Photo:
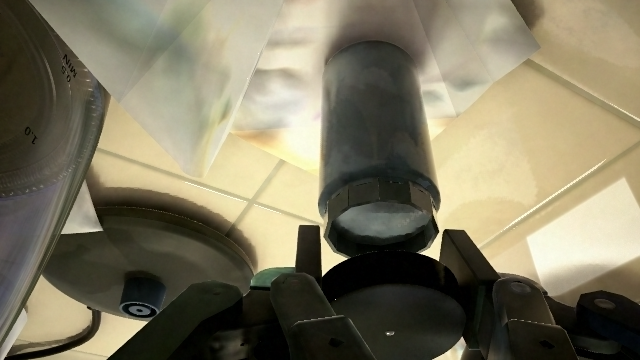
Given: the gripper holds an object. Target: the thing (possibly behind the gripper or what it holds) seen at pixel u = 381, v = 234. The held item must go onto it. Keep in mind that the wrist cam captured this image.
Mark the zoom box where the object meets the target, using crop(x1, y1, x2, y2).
crop(270, 110, 520, 360)
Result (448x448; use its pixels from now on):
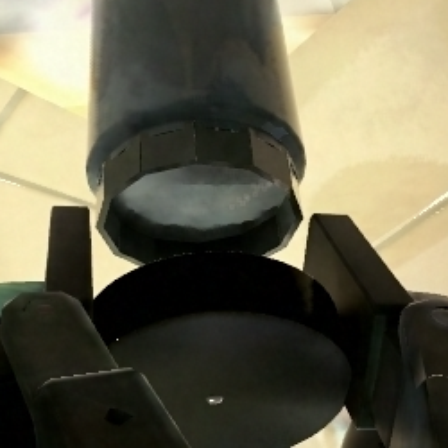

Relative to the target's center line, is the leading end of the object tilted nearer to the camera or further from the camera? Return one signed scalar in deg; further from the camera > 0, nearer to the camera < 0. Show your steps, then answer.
Leading end at (207, 334)
10 mm back along its center line: (213, 385)
If it were straight, that would be at (211, 390)
The difference has a component of 3.6 px nearer to the camera
At about 2.59 px/mm, that's 3.6 / 2.59 = 1.4 mm
Its tail end leans asin(1.4 / 10) = 8° that way, so its leading end points further from the camera
So: 8

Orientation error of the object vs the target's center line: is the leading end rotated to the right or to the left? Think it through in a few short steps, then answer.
Leading end at (207, 334)
10 mm back along its center line: (213, 385)
If it were straight, that would be at (211, 390)
The difference has a component of 2.2 px to the right
At about 6.15 px/mm, that's 2.2 / 6.15 = 0.4 mm
Its tail end leans asin(0.4 / 10) = 2° that way, so its leading end points to the left
So: left
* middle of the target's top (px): (198, 222)
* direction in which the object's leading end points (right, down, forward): [0.00, -0.66, 0.75]
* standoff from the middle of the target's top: 21.8 mm
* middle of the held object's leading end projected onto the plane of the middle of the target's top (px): (199, 228)
